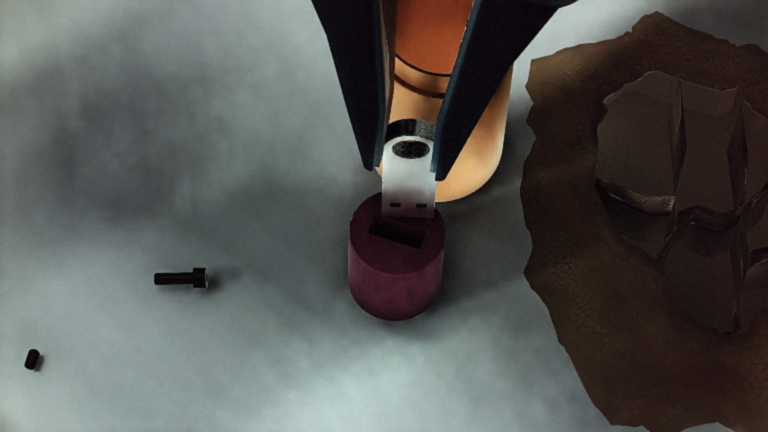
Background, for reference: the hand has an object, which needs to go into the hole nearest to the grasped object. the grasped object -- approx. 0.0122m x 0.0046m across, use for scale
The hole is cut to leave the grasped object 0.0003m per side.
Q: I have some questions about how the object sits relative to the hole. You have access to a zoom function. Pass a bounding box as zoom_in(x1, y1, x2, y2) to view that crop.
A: zoom_in(300, 110, 480, 290)
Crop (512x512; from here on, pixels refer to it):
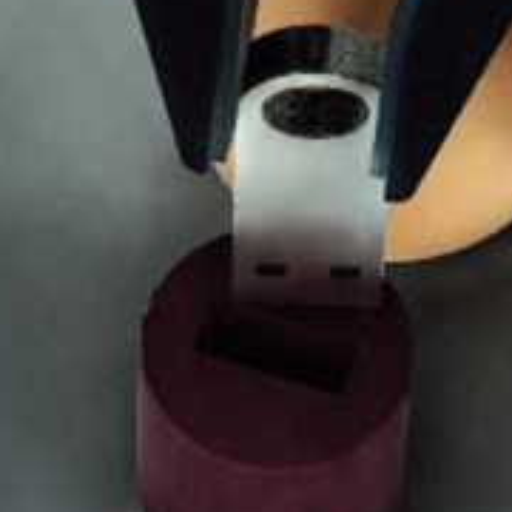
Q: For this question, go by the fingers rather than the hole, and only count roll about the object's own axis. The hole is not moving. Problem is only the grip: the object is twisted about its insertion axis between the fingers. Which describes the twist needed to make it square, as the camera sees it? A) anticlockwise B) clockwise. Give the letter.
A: B
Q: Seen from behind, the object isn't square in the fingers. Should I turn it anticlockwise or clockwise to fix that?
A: clockwise
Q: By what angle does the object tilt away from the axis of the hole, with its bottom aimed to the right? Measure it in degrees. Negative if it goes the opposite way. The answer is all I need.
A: 0
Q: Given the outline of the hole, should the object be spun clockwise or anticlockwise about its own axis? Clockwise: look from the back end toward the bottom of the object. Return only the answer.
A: Clockwise
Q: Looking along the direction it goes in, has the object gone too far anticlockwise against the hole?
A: Yes
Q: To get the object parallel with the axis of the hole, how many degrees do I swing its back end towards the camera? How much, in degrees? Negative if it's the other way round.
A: +1
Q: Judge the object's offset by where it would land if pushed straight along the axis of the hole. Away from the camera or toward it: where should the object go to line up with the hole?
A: Toward it
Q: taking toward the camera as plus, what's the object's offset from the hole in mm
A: -5 mm
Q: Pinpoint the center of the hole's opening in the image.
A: (276, 346)
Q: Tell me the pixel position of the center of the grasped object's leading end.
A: (306, 281)
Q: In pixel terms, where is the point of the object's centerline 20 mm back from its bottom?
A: (312, 165)
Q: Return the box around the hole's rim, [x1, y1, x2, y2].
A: [191, 295, 361, 397]
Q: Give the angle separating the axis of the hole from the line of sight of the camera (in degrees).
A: 26°
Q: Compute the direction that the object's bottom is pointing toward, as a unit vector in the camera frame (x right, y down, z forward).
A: [-0.01, 0.46, 0.89]
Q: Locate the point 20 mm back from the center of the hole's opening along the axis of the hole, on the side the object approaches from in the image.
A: (283, 236)
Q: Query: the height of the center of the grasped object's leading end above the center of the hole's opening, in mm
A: 2 mm
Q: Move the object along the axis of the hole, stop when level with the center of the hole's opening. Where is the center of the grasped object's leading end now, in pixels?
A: (305, 291)
